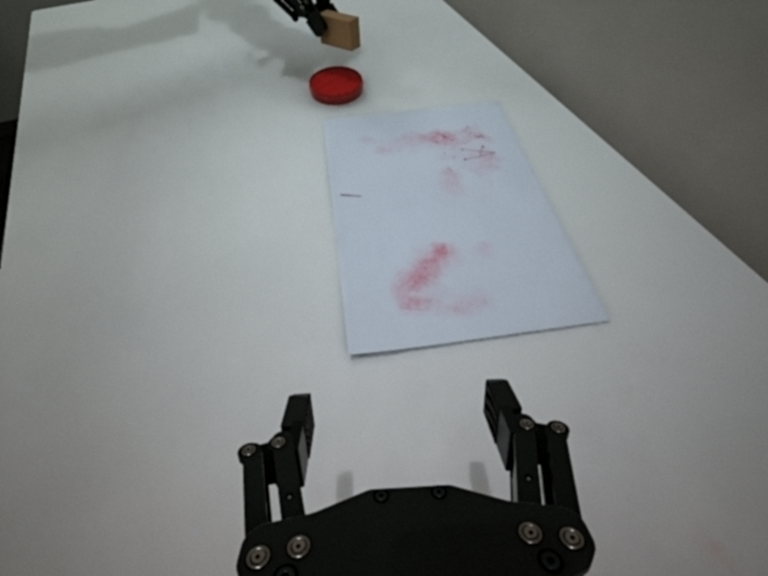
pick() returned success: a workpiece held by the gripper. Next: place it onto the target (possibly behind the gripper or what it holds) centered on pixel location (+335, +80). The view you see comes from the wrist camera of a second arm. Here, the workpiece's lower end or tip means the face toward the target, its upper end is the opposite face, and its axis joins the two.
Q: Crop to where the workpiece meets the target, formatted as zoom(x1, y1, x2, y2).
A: zoom(260, 0, 410, 150)
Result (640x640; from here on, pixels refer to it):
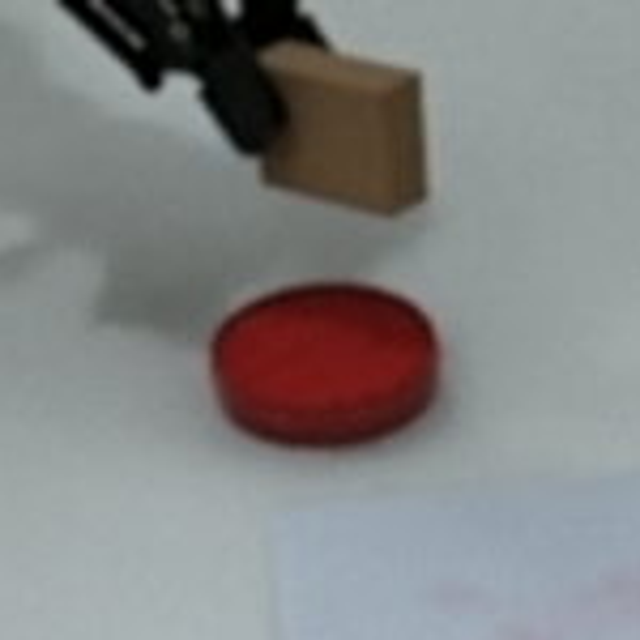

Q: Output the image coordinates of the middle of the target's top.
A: (323, 343)

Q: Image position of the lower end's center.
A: (344, 191)

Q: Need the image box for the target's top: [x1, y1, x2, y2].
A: [210, 283, 436, 408]

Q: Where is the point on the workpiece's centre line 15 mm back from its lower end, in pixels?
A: (338, 128)

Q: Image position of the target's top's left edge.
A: (208, 354)

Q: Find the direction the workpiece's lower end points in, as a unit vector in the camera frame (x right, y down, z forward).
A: [0.02, 0.65, 0.76]

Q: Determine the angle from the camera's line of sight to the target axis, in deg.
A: 61°

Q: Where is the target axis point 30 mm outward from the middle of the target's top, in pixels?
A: (309, 234)

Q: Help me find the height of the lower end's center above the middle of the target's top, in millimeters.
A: 36.5 mm

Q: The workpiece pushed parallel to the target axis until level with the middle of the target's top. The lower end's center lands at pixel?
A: (358, 325)

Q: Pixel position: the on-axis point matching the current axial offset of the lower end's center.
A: (306, 209)

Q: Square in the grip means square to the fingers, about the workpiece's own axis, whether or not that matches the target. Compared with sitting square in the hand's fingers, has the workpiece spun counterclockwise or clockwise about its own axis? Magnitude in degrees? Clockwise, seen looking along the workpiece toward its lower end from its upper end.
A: Clockwise, 1°

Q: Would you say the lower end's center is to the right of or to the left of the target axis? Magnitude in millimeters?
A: Right, 10.3 mm

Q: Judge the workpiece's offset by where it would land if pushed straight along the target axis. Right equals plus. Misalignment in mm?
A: 10.3 mm

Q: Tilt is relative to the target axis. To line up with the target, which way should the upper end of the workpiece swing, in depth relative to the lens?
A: Toward the lens

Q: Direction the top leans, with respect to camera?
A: Away from the camera.

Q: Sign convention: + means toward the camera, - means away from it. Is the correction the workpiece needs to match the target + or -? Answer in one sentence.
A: The correction is +.

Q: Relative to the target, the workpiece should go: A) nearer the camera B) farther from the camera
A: A
